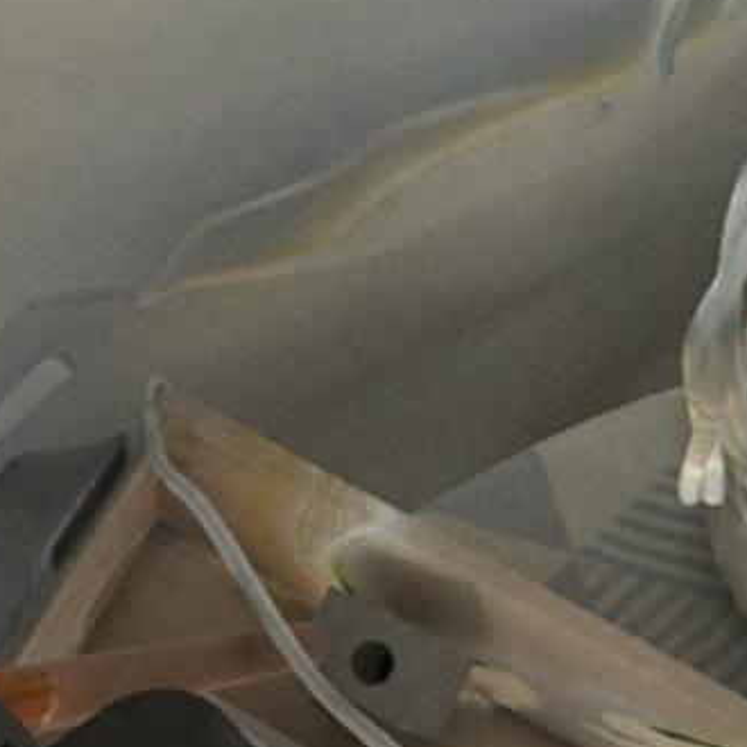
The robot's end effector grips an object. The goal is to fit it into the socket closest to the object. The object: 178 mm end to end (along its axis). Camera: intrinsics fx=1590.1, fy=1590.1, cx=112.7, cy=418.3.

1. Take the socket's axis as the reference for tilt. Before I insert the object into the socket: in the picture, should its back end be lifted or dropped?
Lifted
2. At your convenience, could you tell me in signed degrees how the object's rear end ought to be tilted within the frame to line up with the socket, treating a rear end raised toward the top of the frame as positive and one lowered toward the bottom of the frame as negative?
+8°
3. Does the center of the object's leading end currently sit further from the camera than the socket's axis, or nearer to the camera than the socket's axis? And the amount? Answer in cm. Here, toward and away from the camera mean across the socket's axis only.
0.3 cm further
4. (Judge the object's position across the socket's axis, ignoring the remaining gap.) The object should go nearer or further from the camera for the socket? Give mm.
Nearer, 3 mm.
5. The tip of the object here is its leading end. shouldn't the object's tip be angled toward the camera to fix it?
yes
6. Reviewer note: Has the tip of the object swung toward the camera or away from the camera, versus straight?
The tip has swung 10° away from the camera.
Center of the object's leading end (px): [306, 643]
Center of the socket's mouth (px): [372, 663]
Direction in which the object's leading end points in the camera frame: [0.39, 0.07, 0.92]
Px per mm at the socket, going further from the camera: 4.1
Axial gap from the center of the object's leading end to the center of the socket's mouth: 3.0 cm
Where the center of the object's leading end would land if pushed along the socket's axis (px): [357, 661]
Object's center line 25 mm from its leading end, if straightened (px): [258, 627]
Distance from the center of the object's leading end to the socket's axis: 0.3 cm
